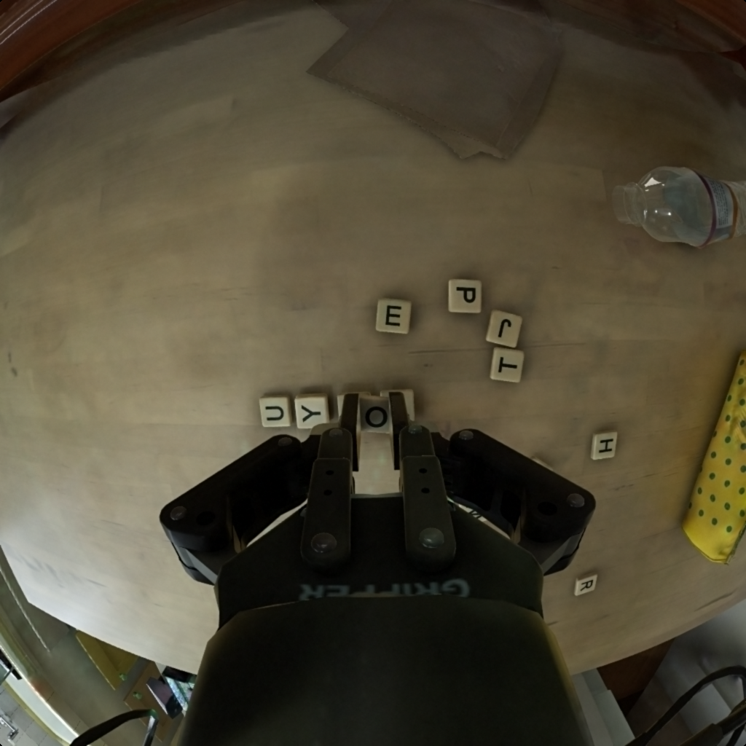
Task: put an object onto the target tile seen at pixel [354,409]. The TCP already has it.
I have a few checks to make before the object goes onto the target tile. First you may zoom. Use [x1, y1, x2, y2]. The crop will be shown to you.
[300, 310, 440, 450]
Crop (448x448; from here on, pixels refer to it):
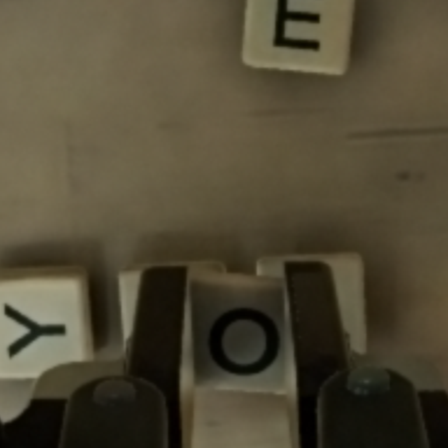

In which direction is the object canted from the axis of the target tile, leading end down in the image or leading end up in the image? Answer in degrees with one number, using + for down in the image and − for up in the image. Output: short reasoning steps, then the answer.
Leading end at [243, 327]
10 mm back along its center line: [241, 358]
If it were straight, that would be at [240, 344]
The difference has a component of 15.0 px down in the image
At about 6.4 px/mm, that's 15.0 / 6.4 = 2.3 mm
Its rear end leans asin(2.3 / 10) = 13° that way, so its leading end points up in the image
Answer: -13

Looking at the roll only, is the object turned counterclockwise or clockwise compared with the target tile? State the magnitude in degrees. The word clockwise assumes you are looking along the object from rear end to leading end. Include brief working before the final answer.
Across its leading end, its midline runs from [183, 322] to [303, 332]
Matched to the target tile, that would run from [183, 330] to [303, 324]
So it's rolled about 8° clockwise
Answer: 8 deg clockwise

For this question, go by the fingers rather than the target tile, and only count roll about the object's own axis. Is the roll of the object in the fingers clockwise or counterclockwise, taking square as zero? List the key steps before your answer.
Across its leading end, its midline runs from [183, 322] to [303, 332]
Square in the fingers, that would run from [183, 327] to [303, 327]
So it's rolled about 6° clockwise
Answer: Clockwise

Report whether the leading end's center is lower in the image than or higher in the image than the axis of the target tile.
Higher

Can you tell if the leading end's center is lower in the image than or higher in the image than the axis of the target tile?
Higher

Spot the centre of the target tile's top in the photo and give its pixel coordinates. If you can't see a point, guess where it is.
[173, 318]

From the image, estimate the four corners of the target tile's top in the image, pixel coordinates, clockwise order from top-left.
[116, 269], [223, 263], [230, 367], [125, 371]

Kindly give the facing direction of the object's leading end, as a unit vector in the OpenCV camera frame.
[0.03, -0.37, 0.93]

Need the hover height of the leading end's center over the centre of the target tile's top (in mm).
23.2

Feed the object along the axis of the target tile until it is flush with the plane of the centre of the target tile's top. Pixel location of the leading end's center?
[248, 295]

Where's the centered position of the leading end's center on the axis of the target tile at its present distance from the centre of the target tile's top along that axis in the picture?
[159, 353]
